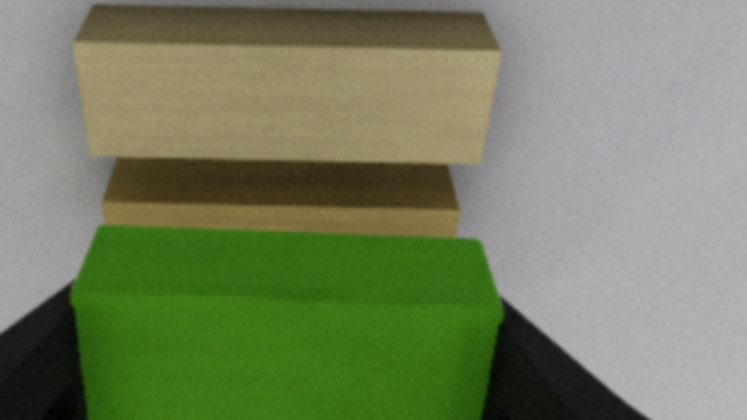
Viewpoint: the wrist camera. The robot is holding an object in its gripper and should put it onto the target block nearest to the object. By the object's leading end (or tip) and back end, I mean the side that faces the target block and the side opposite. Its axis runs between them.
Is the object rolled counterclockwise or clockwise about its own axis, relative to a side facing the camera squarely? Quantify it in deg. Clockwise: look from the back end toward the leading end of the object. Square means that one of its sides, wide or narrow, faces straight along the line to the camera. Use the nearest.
counterclockwise, 0.4 degrees
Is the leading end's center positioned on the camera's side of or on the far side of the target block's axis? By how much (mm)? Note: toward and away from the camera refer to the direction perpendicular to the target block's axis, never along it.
far side, 16.1 mm
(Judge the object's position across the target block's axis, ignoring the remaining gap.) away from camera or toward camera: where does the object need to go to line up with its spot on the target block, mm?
toward camera, 16.1 mm
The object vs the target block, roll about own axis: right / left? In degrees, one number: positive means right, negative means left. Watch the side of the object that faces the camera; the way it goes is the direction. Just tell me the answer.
0.4
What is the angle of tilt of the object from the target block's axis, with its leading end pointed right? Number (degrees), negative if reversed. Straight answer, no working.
1.0
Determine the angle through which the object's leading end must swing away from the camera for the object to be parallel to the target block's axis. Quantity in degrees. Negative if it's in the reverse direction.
-6.0
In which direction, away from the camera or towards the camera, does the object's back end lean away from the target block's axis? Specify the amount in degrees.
towards, 6.0 degrees
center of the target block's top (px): (285, 106)
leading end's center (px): (286, 303)
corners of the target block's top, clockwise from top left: (69, 41), (503, 50), (481, 166), (87, 157)
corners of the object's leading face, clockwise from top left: (96, 222), (482, 236), (459, 376), (110, 362)
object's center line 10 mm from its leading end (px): (284, 352)
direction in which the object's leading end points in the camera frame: [0.03, -0.43, 0.90]
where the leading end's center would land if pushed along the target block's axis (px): (288, 177)
